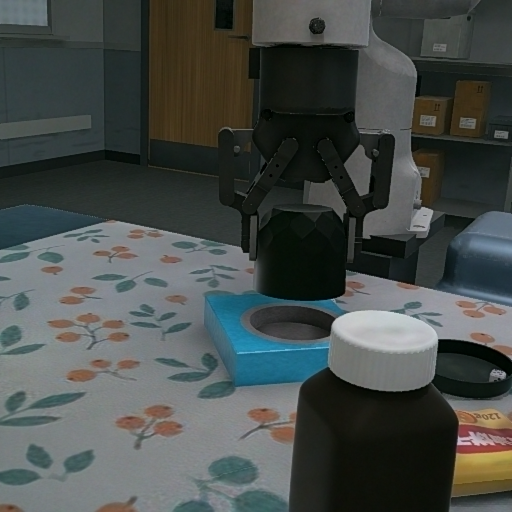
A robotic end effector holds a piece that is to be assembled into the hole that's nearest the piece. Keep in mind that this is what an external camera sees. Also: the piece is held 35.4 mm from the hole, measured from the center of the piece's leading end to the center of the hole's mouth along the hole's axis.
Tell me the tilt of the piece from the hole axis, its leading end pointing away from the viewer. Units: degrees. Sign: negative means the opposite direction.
-5
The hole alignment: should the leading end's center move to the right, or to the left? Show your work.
Leading end at (298, 288), hole at (294, 321)
Gap along the axis ≈ 35.4 mm
Pushed straight in, it lands at (296, 328)
Its miss has a component of 2.0 px to the right
Scale that way ≈ 1.18 px/mm
Offset = 2.0 / 1.18 = 1.7 mm
Answer: Left
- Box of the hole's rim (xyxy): [249, 305, 339, 340]
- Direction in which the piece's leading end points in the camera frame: [-0.03, 0.98, 0.21]
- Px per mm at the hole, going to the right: 1.2
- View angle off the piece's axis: 76°
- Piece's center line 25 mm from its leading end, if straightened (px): (300, 259)
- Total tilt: 5°
